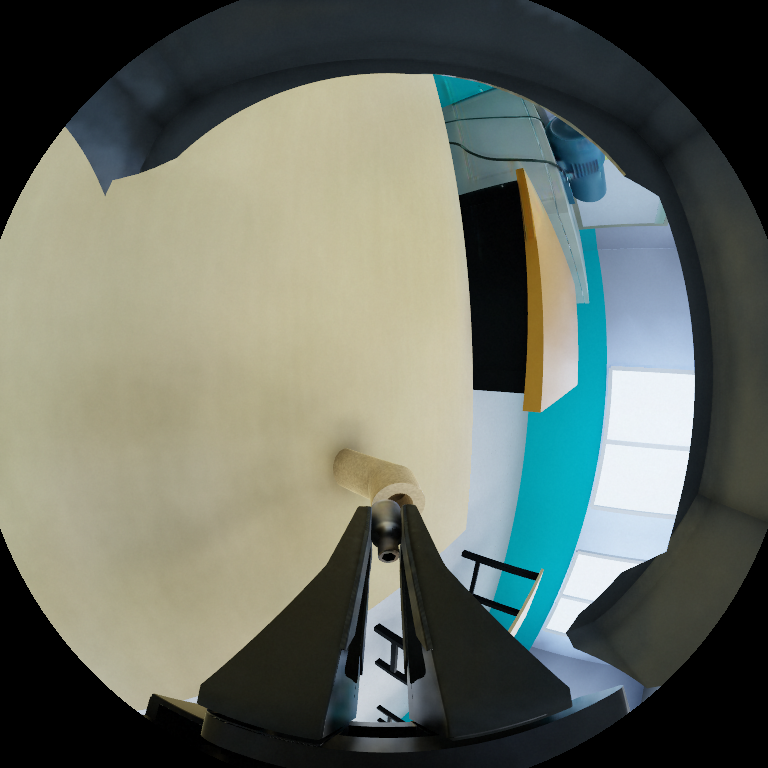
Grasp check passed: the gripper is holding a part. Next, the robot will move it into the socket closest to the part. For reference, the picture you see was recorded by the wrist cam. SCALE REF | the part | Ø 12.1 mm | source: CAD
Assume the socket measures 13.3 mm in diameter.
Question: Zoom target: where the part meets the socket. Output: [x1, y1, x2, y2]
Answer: [290, 410, 430, 550]
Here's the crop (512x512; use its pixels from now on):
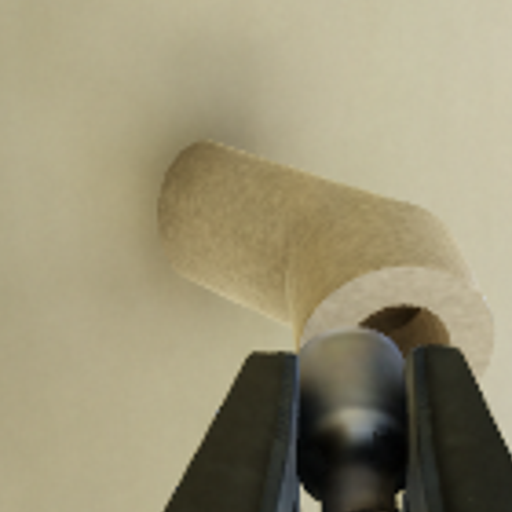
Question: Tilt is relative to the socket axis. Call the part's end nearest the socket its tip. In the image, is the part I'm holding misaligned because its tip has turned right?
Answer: Yes
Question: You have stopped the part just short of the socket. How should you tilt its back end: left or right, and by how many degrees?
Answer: Right, 5°
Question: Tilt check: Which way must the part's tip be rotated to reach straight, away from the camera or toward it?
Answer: The tip must be rotated 6° away from the camera.
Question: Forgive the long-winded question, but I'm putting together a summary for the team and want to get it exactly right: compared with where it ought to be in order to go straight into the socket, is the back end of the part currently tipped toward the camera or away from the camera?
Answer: Away
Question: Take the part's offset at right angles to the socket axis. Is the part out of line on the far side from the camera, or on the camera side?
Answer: On the camera side, 9.9 mm.
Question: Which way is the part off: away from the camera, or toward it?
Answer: toward
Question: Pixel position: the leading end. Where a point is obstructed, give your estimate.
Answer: (347, 366)
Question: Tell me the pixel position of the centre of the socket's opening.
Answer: (397, 350)
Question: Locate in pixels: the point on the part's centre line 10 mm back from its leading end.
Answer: (352, 433)
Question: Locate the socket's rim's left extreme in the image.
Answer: (343, 364)
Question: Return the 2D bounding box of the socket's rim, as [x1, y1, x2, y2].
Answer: [343, 304, 450, 394]
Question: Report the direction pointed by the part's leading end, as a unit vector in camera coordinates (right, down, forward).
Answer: [-0.05, -0.28, 0.96]
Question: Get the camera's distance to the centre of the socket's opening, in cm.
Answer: 12.8 cm
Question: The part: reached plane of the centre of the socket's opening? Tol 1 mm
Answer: no
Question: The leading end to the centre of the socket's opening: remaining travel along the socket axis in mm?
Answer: 14.2 mm
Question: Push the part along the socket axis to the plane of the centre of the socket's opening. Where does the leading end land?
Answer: (331, 297)
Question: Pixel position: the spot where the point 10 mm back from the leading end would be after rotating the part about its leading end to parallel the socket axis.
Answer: (360, 424)
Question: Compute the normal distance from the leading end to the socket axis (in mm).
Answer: 11.5
